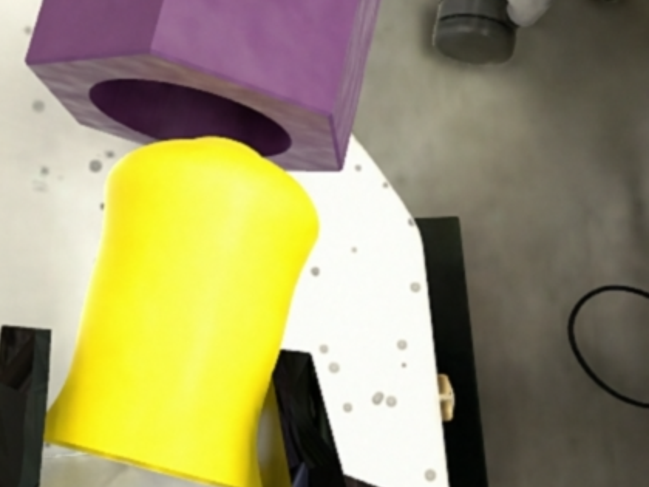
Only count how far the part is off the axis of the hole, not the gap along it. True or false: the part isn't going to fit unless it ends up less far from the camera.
False
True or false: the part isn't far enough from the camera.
True
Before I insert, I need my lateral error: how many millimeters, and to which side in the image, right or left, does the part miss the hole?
6.9 mm, right
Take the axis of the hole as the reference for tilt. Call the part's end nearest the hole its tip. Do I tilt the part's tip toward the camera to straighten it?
Yes.
